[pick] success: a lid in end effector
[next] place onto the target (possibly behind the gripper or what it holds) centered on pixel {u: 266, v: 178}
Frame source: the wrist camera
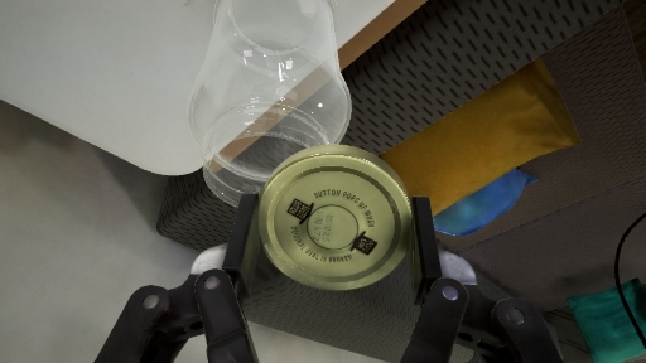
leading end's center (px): (334, 215)
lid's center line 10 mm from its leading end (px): (333, 227)
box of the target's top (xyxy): [201, 131, 328, 214]
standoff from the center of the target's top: 23.0 mm
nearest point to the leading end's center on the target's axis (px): (264, 218)
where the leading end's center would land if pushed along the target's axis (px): (331, 176)
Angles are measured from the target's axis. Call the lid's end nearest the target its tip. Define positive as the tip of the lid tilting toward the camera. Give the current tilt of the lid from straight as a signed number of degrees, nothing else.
-26
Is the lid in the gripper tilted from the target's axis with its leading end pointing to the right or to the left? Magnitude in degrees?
right, 8°
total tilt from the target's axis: 27°
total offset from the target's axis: 30.6 mm
